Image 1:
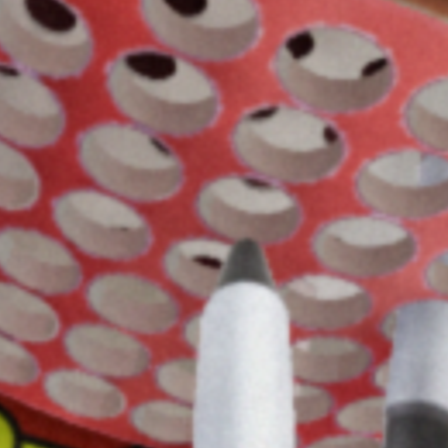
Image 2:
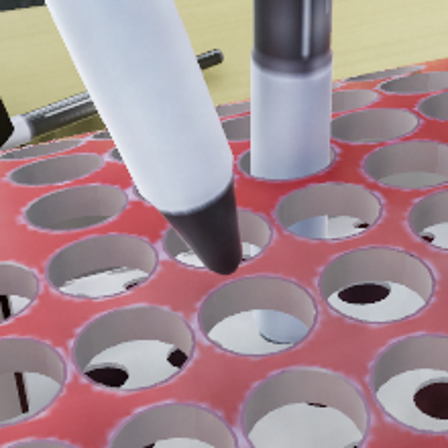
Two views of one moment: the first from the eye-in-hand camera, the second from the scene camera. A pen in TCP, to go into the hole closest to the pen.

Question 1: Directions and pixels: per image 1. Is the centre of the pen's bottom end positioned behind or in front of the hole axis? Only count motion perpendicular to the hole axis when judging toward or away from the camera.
In front
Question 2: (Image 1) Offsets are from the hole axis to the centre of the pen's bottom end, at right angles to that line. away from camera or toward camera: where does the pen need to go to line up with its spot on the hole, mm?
away from camera, 3.2 mm
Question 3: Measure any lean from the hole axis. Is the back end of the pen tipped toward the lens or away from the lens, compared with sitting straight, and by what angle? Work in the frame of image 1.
Toward the lens, 14°
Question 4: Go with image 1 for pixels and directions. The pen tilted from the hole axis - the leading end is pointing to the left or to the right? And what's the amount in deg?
Left, 7°
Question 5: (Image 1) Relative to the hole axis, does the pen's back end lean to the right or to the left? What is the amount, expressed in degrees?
Right, 7°
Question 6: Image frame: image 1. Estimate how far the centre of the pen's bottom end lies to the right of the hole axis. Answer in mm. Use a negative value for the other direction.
0.6
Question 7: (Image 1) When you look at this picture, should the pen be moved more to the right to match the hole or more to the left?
left
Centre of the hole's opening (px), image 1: (247, 210)
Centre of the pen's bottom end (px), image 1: (245, 245)
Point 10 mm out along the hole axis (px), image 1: (235, 272)
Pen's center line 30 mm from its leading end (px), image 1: (243, 424)
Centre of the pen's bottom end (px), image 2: (228, 268)
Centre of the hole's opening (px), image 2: (259, 315)
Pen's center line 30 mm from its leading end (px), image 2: (124, 33)
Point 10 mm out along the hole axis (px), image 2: (255, 245)
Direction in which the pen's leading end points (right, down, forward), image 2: [0.26, 0.70, 0.66]
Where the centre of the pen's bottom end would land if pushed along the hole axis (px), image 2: (232, 322)
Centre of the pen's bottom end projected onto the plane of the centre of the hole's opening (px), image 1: (255, 196)
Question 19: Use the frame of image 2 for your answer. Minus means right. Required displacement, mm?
-3.1 mm
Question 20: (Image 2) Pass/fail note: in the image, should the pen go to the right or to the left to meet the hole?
To the right
